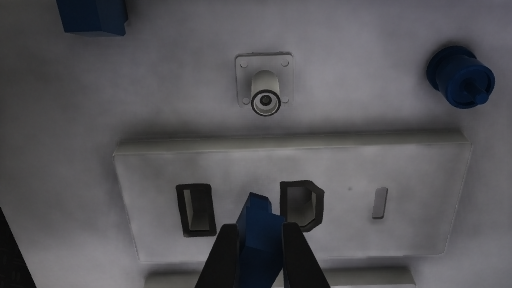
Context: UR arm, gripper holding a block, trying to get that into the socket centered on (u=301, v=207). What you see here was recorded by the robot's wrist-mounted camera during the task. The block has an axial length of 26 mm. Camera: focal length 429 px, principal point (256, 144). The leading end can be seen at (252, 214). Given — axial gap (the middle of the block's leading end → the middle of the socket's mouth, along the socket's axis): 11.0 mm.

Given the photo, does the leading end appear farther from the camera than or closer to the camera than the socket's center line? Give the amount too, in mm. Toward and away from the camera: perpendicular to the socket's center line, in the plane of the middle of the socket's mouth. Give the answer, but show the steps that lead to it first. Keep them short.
Leading end at (252, 214), socket at (301, 207)
Gap along the axis ≈ 11.0 mm
Pushed straight in, it lands at (253, 193)
Its miss has a component of 17.5 px closer to the camera
Scale that way ≈ 2.26 px/mm
Offset = 17.5 / 2.26 = 7.7 mm
So: closer, 7.7 mm
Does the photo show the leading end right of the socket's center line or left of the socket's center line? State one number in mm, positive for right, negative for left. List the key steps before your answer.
Leading end at (252, 214), socket at (301, 207)
Gap along the axis ≈ 11.0 mm
Pushed straight in, it lands at (253, 193)
Its miss has a component of 47.3 px left
Scale that way ≈ 2.88 px/mm
Offset = 47.3 / 2.88 = 16.4 mm
So: -16.4
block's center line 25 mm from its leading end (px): (252, 275)
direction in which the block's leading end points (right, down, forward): [-0.01, -0.52, 0.86]
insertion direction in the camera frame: [0.00, -0.52, 0.85]
